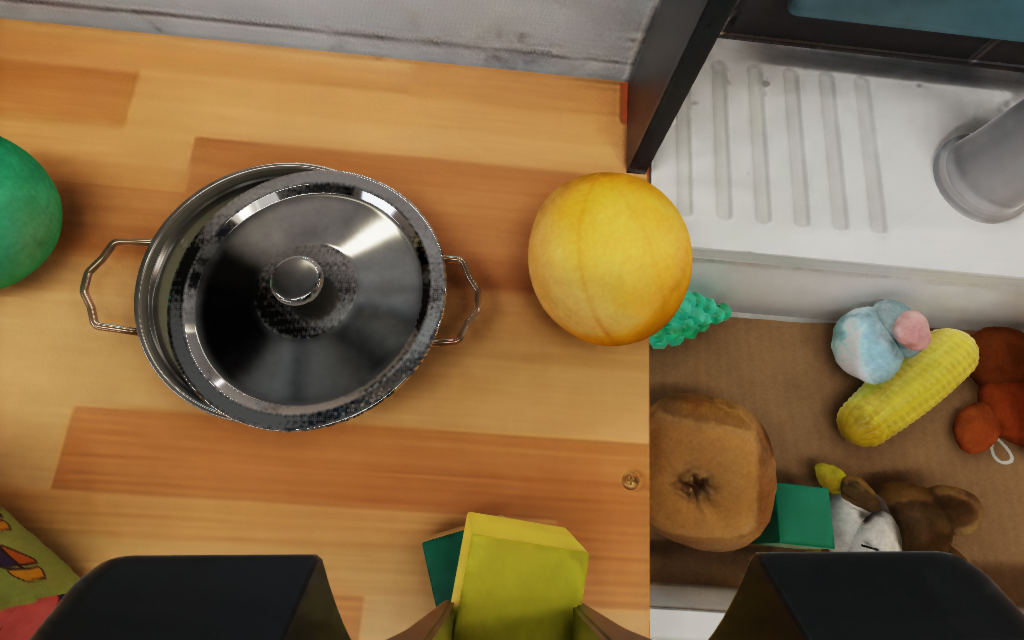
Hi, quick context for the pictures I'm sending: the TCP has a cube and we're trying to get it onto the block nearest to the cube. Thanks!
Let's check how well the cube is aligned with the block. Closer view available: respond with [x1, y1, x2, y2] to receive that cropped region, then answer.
[390, 340, 690, 640]
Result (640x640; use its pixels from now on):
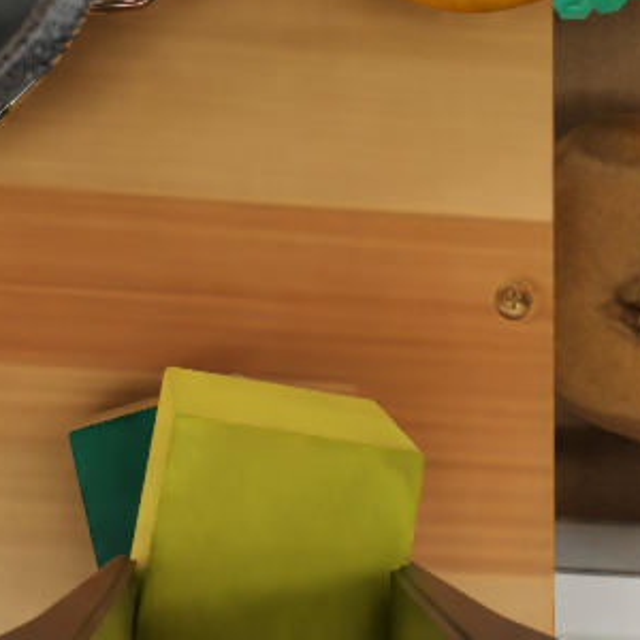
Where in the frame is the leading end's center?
(252, 494)
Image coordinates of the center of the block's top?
(183, 502)
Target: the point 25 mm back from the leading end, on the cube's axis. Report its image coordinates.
(274, 558)
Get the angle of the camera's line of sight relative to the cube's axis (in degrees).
17°
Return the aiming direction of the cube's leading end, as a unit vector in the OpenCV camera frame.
[-0.11, 0.13, 0.99]
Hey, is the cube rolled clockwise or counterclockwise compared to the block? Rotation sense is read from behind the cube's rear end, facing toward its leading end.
Clockwise
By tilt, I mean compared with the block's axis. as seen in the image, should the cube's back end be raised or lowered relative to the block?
it should be raised.
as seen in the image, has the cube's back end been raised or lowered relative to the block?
it's been lowered.
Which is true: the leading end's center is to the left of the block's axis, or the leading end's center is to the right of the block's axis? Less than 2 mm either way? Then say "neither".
Right
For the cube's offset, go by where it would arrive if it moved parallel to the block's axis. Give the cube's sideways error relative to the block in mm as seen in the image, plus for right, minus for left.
+9 mm
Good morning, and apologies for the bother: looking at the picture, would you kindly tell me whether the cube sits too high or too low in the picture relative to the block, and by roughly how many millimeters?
Too high, by 4 mm
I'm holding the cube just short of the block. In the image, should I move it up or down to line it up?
down
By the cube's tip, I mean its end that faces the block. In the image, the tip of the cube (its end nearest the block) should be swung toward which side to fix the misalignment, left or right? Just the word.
right
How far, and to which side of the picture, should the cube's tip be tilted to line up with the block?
2° to the right
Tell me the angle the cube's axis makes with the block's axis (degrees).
9°
